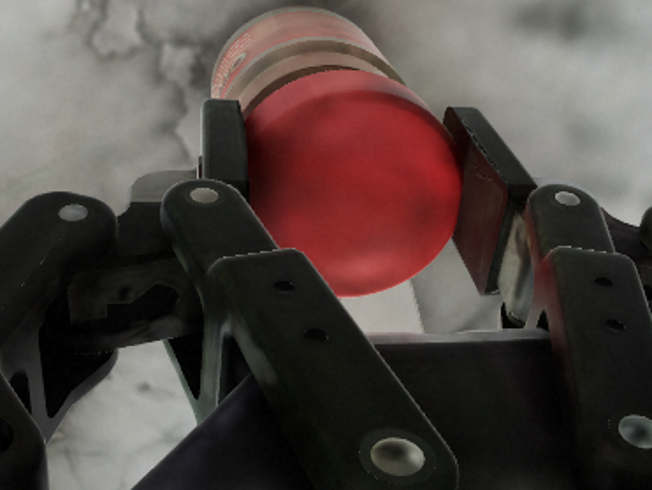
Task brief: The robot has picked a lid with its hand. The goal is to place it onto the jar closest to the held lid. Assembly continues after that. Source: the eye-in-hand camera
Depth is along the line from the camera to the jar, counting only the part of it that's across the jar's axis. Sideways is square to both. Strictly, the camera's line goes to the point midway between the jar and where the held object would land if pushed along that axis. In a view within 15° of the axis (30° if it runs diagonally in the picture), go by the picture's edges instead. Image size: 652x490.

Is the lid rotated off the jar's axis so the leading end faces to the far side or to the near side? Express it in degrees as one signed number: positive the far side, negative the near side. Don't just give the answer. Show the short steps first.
If it were straight, the lid would be seen about 25° from end-on
It's seen about 29° from end-on
Its back end leans 29 - 25 = 4° to the far side, so its leading end points to the near side
Answer: -4
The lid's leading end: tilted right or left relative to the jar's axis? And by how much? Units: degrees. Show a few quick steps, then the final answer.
Leading end at (339, 174)
10 mm back along its center line: (349, 198)
If it were straight, that would be at (347, 196)
The difference has a component of 1.4 px right
At about 5.4 px/mm, that's 1.4 / 5.4 = 0.3 mm
Its back end leans asin(0.3 / 10) = 2° that way, so its leading end points left
Answer: Left, 2°
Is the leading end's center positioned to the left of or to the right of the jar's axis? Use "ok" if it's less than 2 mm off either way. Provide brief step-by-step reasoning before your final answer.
Leading end at (339, 174), jar at (329, 158)
Gap along the axis ≈ 10.5 mm
Pushed straight on, it lands at (332, 154)
Its miss has a component of 4.9 px right
Scale that way ≈ 4.83 px/mm
Offset = 4.9 / 4.83 = 1.0 mm
Answer: ok
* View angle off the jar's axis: 24°
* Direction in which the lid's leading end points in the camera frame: [-0.03, -0.39, 0.92]
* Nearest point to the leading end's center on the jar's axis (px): (335, 178)
